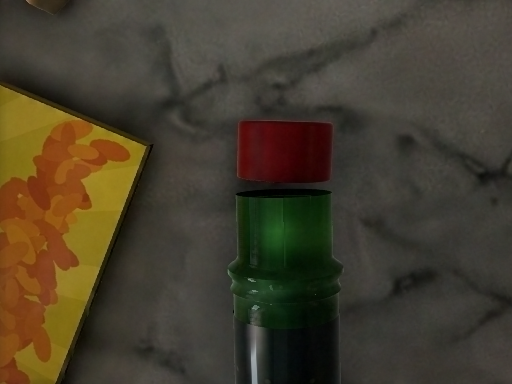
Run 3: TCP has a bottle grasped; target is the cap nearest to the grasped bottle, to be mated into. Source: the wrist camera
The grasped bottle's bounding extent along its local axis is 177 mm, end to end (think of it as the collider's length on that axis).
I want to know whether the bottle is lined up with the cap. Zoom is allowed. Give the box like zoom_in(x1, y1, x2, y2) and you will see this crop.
zoom_in(120, 84, 420, 384)
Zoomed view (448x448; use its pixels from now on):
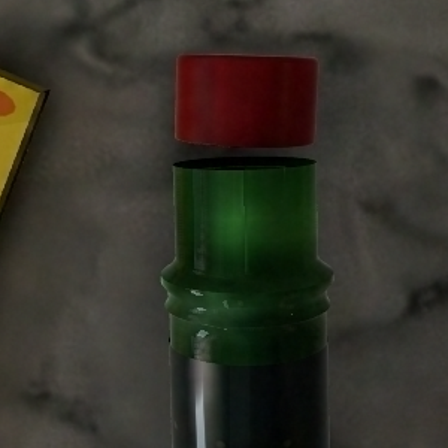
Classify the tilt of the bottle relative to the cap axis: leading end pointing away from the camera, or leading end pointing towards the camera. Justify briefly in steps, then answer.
Leading end at (244, 162)
30 mm back along its center line: (248, 350)
If it were straight, that would be at (238, 346)
The difference has a component of 3.4 px towards the camera
At about 2.4 px/mm, that's 3.4 / 2.4 = 1.4 mm
Its back end leans asin(1.4 / 30) = 3° that way, so its leading end points away from the camera
Answer: Away
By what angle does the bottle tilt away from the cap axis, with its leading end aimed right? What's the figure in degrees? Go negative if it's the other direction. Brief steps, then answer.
Leading end at (244, 162)
30 mm back along its center line: (248, 350)
If it were straight, that would be at (238, 346)
The difference has a component of 10.5 px right
At about 6.25 px/mm, that's 10.5 / 6.25 = 1.7 mm
Its back end leans asin(1.7 / 30) = 3° that way, so its leading end points left
Answer: -3
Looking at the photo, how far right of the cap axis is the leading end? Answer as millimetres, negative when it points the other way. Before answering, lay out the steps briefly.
Leading end at (244, 162), cap at (244, 139)
Gap along the axis ≈ 2.7 mm
Pushed straight in, it lands at (244, 145)
Its miss has a component of 0.4 px right
Scale that way ≈ 6.22 px/mm
Offset = 0.4 / 6.22 = 0.1 mm
Answer: 0.1
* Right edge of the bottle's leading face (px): (316, 161)
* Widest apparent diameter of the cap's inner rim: 136 px
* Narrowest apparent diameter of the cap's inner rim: 15 px
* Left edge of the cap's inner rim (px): (177, 136)
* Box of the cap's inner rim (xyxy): [177, 131, 313, 147]
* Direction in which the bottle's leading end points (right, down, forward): [-0.03, -1.00, -0.09]
